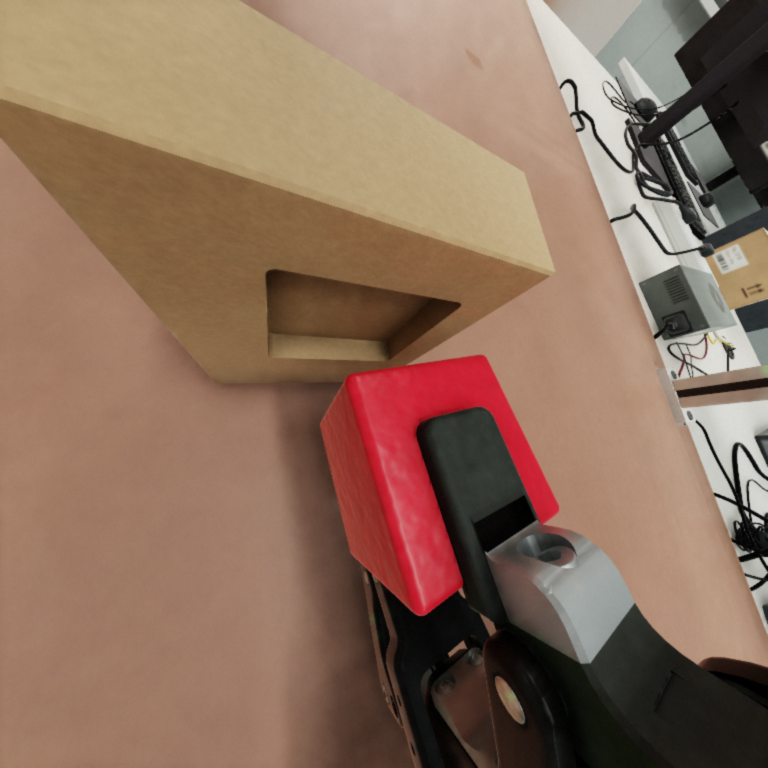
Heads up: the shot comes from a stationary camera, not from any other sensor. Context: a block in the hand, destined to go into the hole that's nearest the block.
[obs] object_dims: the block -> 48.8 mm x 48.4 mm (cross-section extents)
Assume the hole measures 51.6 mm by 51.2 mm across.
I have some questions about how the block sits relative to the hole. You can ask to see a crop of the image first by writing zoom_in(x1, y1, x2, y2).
zoom_in(170, 80, 610, 520)
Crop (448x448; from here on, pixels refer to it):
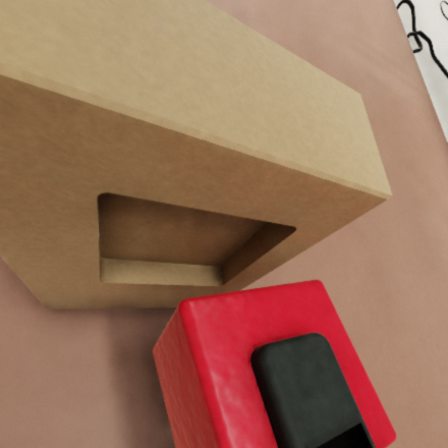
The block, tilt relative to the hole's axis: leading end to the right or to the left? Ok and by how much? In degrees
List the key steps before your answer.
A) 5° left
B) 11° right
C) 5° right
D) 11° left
Leading end at [227, 316]
30 mm back along its center line: [256, 400]
If it were straight, that would be at [238, 403]
The difference has a component of 17.5 px to the right
At about 3.02 px/mm, that's 17.5 / 3.02 = 5.8 mm
Its rear end leans asin(5.8 / 30) = 11° that way, so its leading end points to the left
=> D
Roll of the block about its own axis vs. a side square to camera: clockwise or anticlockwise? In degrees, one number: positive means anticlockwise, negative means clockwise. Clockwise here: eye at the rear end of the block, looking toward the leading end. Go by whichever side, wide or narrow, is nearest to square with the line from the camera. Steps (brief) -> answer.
Across its leading end, its midline runs from [161, 329] to [278, 306]
Square to the camera, that would run from [164, 338] to [291, 294]
So it's rolled about 30° clockwise
=> -30
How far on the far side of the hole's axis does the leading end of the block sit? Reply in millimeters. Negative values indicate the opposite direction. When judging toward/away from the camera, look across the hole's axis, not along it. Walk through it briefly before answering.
Leading end at [227, 316], hole at [186, 259]
Gap along the axis ≈ 18.7 mm
Pushed straight in, it lands at [221, 267]
Its miss has a component of 12.5 px further from the camera
Scale that way ≈ 1.14 px/mm
Offset = 12.5 / 1.14 = 11.0 mm
=> +11.0
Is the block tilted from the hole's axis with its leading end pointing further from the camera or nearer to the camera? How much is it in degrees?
Further, 5°
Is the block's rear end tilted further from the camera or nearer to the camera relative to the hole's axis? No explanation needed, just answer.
Nearer
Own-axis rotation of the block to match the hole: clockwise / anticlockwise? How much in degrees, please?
Clockwise, 1°
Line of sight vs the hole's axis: 65°
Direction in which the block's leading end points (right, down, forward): [-0.31, -0.91, 0.28]
